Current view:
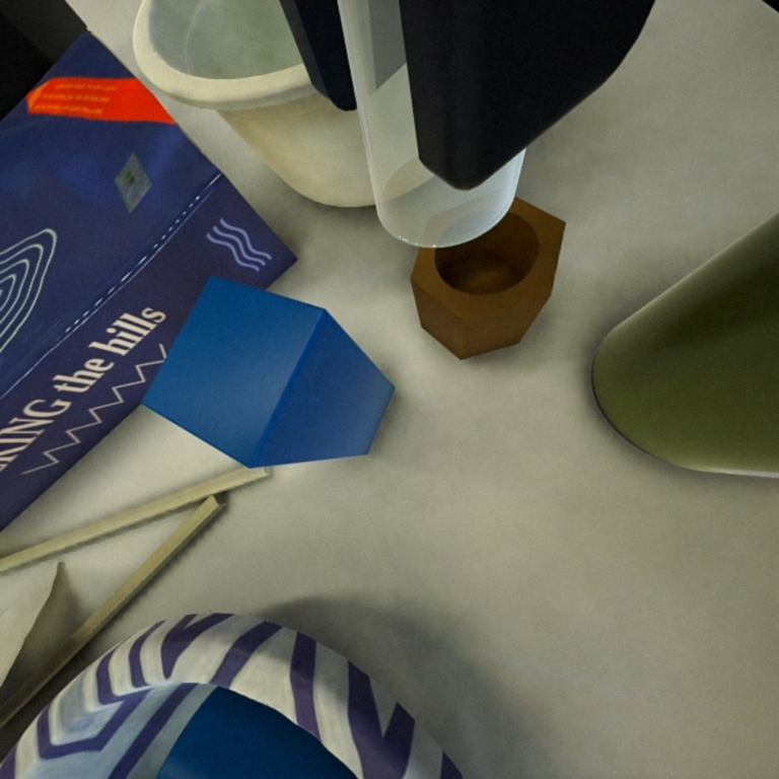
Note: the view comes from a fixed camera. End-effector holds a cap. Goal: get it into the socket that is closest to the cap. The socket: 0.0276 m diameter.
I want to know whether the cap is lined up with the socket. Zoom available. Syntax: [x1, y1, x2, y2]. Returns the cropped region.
[230, 70, 550, 390]
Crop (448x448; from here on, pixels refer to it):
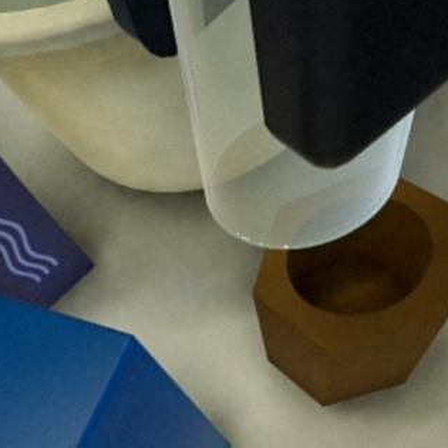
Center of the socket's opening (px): (356, 253)
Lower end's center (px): (297, 172)
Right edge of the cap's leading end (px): (399, 165)
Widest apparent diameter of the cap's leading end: 198 px
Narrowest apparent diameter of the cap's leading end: 140 px
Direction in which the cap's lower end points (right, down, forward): [0.18, 0.27, 0.95]
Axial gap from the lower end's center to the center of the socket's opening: 26 mm
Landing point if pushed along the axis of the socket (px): (300, 300)
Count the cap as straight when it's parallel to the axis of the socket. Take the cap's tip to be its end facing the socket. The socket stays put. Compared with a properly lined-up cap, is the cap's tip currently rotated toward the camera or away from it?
The tip is rotated 2.7° toward the camera.
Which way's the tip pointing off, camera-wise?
Toward the camera.
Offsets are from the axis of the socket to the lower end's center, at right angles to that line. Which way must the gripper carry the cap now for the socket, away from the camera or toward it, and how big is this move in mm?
Away from the camera, 10 mm.
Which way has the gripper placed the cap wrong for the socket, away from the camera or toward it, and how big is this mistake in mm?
Toward the camera, 10 mm.
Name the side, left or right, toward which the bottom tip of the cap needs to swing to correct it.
right
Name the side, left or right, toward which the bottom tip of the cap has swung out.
left
